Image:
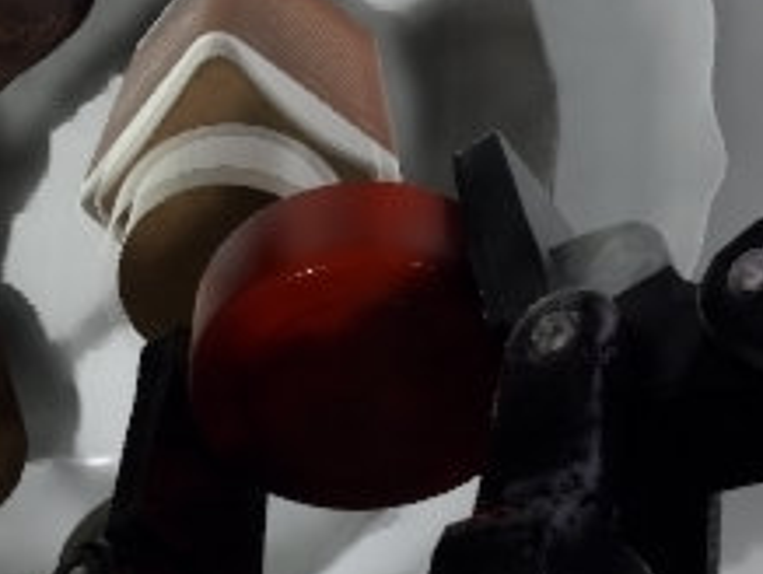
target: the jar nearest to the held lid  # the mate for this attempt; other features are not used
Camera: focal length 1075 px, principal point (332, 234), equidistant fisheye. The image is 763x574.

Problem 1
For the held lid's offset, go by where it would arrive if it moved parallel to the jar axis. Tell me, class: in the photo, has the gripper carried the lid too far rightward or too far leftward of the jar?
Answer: It has carried it too far rightward.

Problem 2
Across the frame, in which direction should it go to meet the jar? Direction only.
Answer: left

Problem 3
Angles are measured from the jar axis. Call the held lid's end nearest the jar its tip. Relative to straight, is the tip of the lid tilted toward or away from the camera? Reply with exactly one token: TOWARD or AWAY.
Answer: TOWARD

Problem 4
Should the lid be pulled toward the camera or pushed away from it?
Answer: pushed

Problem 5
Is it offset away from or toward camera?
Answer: Toward

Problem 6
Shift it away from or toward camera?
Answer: Away
